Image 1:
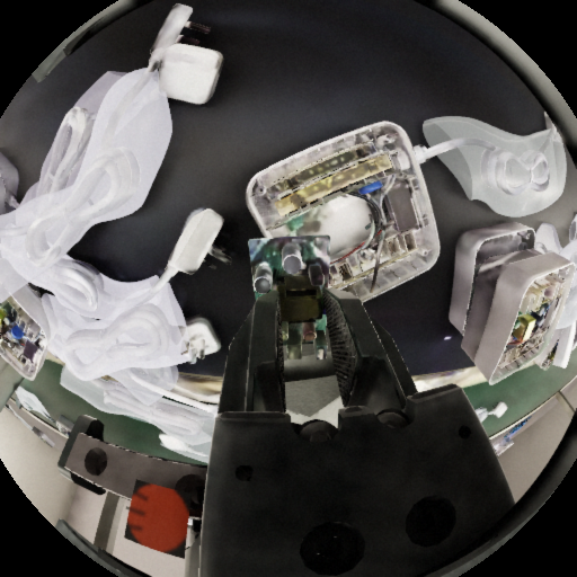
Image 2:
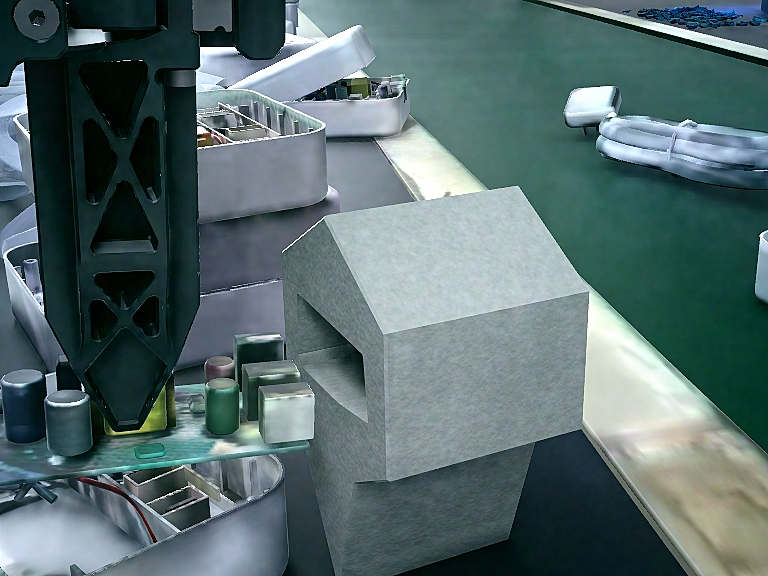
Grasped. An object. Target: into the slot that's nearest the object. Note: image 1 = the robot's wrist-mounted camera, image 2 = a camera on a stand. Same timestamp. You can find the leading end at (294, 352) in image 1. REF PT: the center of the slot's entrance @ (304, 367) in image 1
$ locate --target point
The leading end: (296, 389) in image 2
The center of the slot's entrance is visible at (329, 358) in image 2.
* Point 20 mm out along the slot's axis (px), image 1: (298, 341)
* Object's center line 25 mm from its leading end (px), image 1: (293, 316)
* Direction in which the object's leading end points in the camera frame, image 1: [0.04, 0.86, 0.51]
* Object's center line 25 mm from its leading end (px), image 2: (179, 400)
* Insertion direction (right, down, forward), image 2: [0.90, -0.17, 0.41]
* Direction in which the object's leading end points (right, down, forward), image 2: [0.95, -0.07, 0.29]
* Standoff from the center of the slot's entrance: 9 mm
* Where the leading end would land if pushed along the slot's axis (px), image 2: (336, 380)
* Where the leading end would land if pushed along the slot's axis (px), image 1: (297, 364)

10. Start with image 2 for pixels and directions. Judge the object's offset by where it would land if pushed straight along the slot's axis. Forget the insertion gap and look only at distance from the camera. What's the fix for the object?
Move it away from the camera.

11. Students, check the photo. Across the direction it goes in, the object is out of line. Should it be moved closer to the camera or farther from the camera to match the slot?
Farther

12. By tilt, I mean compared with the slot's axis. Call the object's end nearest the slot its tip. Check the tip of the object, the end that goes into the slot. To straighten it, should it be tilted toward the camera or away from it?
Away from it

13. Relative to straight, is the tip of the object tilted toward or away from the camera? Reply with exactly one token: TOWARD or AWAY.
TOWARD

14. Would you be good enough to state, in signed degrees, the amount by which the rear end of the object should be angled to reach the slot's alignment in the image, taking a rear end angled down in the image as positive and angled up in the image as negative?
+7°

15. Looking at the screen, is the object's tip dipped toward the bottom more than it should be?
Yes

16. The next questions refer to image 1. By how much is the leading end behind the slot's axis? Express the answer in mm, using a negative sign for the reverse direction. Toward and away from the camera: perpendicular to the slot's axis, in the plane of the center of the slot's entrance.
4

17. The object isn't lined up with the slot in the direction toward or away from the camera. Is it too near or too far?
Too far
